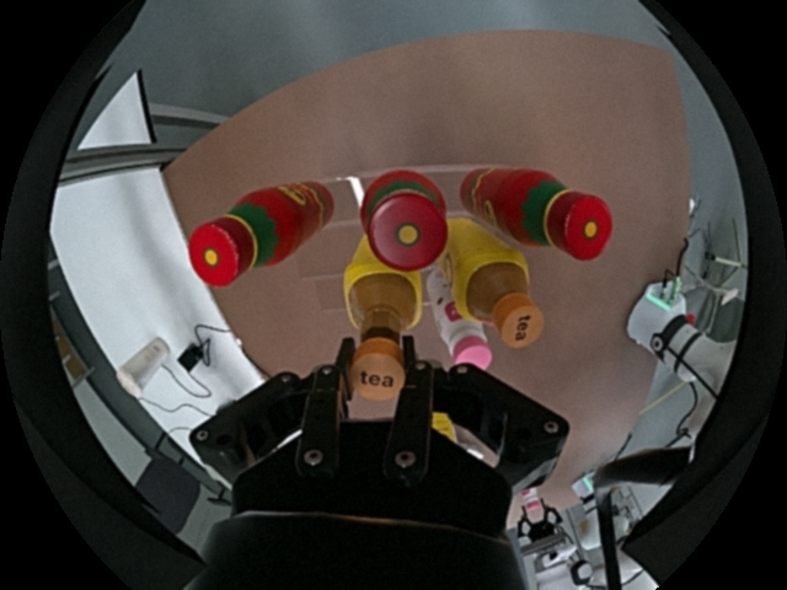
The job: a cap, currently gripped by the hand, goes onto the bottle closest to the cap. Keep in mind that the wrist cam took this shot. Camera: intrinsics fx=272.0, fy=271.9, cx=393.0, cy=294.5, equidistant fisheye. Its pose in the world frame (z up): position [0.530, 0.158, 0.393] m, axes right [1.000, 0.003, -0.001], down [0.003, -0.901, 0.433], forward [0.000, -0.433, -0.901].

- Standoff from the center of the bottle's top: 7.3 mm
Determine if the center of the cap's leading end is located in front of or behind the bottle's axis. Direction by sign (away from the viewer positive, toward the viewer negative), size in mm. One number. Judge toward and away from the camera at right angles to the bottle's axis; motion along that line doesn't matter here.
8.6
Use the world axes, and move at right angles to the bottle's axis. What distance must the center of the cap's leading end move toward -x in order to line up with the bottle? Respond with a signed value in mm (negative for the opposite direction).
-0.4
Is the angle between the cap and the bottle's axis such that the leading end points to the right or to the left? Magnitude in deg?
Right, 1°
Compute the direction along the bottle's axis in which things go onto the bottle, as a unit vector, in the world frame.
[0.00, 0.00, -1.00]
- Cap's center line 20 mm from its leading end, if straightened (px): (378, 382)
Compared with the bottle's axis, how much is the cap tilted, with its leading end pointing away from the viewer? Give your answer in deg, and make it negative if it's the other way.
10
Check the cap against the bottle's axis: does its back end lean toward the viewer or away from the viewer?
Toward
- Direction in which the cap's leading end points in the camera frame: [0.01, -0.28, 0.96]
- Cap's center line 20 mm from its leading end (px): (377, 377)
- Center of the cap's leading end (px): (379, 359)
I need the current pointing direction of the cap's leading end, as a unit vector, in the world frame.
[0.01, -0.17, -0.99]
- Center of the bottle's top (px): (380, 341)
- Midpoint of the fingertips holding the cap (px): (379, 352)
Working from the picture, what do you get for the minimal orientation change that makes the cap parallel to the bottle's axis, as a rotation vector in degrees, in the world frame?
[10, 1, 0]
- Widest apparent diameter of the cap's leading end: 51 px
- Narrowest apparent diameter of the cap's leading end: 44 px
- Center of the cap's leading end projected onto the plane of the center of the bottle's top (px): (380, 352)
